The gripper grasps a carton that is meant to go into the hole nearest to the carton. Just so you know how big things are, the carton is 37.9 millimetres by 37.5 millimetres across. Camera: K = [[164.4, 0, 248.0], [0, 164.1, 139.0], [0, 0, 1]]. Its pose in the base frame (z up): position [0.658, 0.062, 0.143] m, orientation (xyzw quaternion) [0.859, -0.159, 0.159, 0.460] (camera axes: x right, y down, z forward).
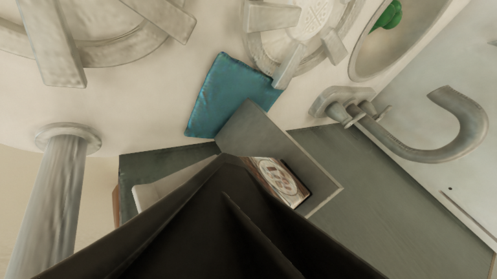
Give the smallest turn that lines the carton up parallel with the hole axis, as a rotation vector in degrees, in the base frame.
[-6, -4, -2]
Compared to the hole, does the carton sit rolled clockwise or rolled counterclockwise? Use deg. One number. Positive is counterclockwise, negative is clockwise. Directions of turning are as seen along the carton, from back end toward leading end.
1
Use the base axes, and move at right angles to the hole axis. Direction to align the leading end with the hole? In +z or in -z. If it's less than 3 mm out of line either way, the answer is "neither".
neither
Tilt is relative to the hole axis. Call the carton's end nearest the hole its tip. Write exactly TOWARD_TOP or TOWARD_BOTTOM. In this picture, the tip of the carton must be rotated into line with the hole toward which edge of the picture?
TOWARD_BOTTOM
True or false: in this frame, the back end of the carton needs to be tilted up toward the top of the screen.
True
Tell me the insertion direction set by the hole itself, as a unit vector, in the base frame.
[0.53, -0.85, 0.00]
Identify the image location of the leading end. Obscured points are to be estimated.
[277, 189]
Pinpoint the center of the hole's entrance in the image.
[280, 189]
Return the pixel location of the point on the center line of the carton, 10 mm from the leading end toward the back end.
[271, 191]
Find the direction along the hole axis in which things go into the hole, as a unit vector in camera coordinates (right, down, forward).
[0.58, 0.23, 0.78]
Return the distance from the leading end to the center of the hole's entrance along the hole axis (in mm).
6.5
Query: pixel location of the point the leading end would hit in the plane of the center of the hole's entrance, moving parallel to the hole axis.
[280, 189]
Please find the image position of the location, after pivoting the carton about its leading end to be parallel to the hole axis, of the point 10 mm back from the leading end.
[271, 189]
